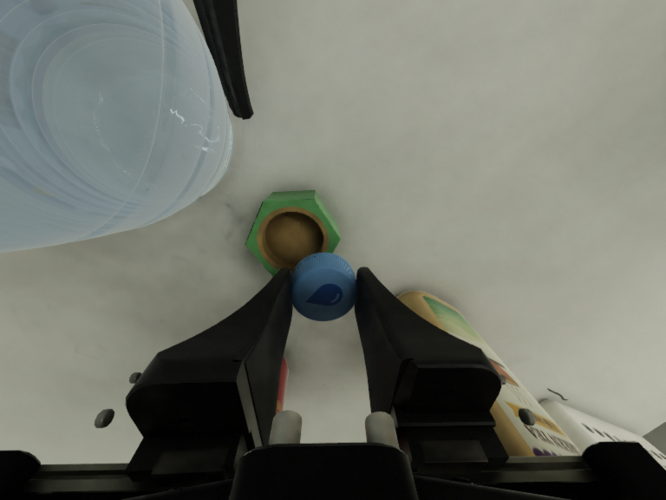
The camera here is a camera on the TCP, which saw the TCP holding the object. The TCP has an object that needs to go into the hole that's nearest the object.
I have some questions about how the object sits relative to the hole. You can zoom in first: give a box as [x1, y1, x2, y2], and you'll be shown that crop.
[200, 160, 390, 350]
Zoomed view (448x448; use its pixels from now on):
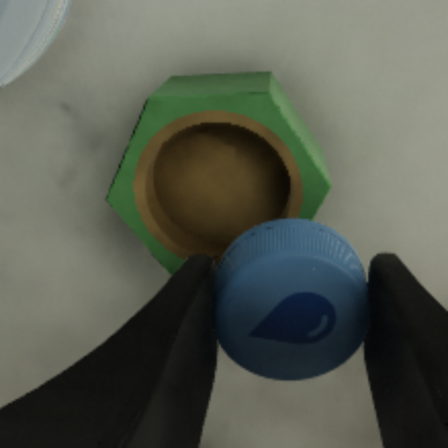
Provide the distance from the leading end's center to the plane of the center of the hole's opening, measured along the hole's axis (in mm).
13.8
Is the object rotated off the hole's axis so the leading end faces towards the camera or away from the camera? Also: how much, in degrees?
3 deg towards
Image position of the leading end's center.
(290,284)
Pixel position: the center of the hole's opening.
(219,193)
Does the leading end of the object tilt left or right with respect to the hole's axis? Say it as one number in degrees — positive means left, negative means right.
1
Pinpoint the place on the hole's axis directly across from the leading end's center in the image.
(212,218)
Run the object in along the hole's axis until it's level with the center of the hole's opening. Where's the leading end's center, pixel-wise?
(289,254)
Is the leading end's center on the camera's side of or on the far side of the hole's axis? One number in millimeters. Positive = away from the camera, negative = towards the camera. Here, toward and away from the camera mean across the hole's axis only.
13.6
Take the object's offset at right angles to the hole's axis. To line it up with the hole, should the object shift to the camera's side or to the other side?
the camera's side
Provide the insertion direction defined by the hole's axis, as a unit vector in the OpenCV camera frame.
[-0.05, -0.39, 0.92]
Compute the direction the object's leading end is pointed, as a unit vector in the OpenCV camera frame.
[-0.06, -0.43, 0.90]
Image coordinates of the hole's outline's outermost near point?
(224,122)
